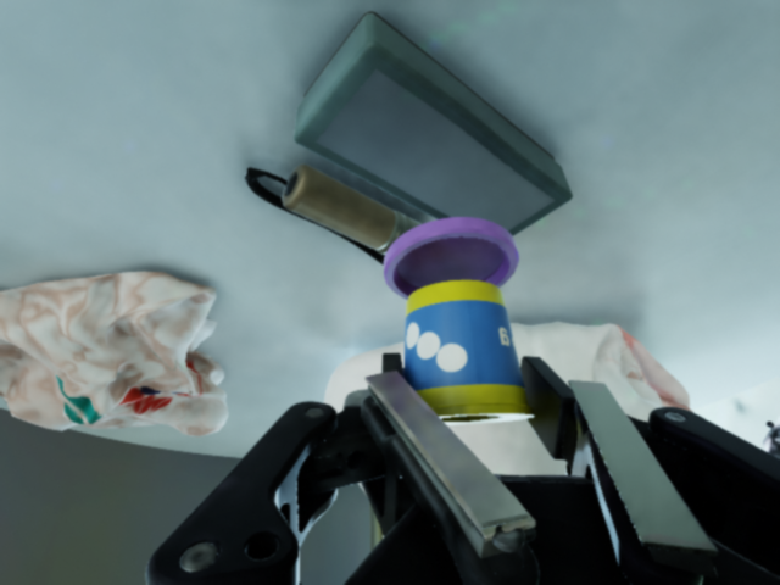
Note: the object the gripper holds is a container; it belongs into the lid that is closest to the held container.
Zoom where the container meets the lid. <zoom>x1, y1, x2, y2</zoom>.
<zoom>260, 180, 560, 480</zoom>
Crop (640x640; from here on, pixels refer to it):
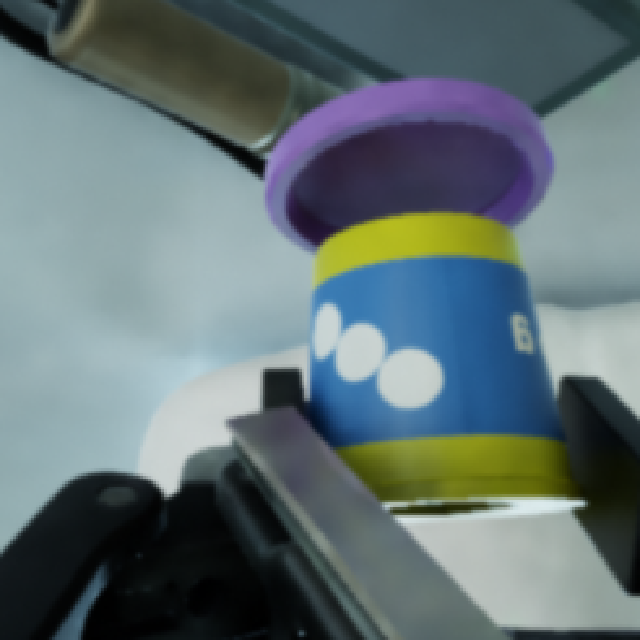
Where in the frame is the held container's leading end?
(413, 250)
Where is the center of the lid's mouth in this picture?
(407, 197)
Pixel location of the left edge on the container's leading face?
(312, 259)
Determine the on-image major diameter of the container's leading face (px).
206
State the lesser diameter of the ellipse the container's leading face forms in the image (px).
69
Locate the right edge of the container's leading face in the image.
(518, 240)
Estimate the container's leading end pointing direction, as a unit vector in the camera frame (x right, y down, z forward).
[-0.03, -0.93, 0.36]
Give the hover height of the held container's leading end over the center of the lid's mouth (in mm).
4.8
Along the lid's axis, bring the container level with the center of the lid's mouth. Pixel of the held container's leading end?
(411, 228)
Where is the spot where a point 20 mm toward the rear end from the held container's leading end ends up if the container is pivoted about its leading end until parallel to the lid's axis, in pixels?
(426, 348)
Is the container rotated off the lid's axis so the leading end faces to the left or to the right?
right
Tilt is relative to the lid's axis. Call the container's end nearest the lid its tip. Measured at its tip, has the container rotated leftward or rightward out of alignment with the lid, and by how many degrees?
Rightward, 2°
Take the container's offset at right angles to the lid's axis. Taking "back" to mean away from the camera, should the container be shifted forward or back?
forward
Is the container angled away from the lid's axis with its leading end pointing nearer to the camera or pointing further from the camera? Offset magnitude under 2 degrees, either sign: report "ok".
nearer
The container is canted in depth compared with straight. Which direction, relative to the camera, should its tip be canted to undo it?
Away from the camera
